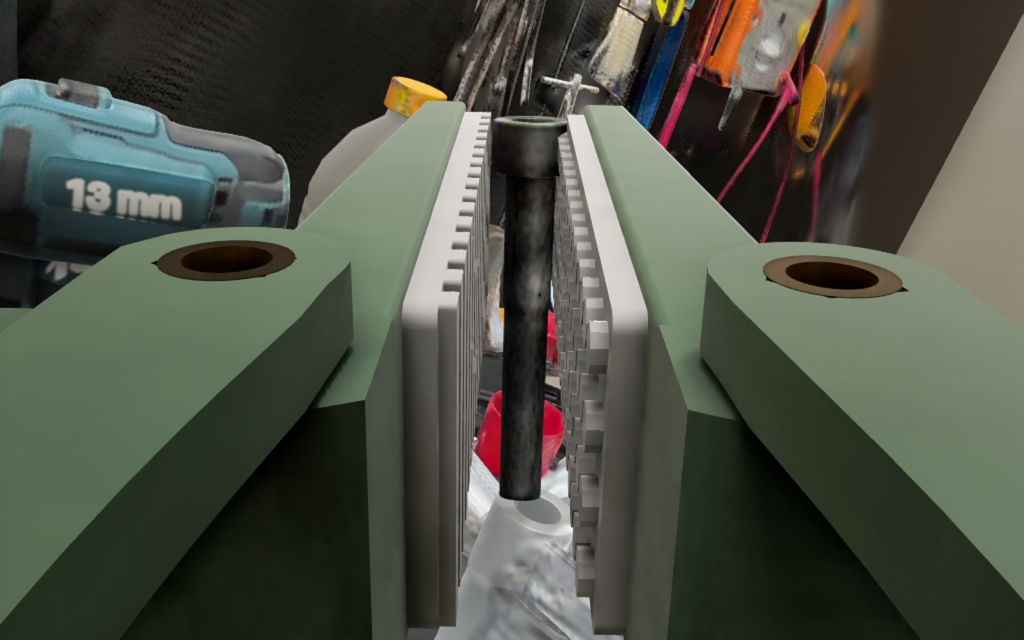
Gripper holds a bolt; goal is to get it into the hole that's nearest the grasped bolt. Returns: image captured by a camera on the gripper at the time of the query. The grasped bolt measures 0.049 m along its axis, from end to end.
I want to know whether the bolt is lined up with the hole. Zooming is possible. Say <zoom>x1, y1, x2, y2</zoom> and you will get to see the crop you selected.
<zoom>430, 200, 790, 560</zoom>
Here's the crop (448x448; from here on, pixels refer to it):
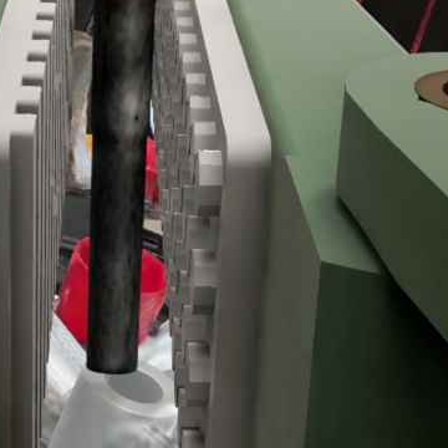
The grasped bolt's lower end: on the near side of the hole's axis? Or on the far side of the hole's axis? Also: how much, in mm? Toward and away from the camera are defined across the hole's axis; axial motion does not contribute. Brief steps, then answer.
Bottom at (111, 370), hole at (134, 383)
Gap along the axis ≈ 2.3 mm
Pushed straight in, it lands at (104, 387)
Its miss has a component of 16.2 px to the near side
Scale that way ≈ 4.69 px/mm
Offset = 16.2 / 4.69 = 3.5 mm
=> 3.5 mm to the near side
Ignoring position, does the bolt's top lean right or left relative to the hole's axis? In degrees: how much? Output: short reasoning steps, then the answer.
Bottom at (111, 370)
30 mm back along its center line: (121, 98)
If it were straight, that would be at (218, 118)
The difference has a component of 97.0 px left
At about 10.32 px/mm, that's 97.0 / 10.32 = 9.4 mm
Its top leans asin(9.4 / 30) = 18° that way, so its bottom points right
=> 18° left
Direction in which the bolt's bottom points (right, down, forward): [-0.03, 0.94, 0.35]
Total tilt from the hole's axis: 19°
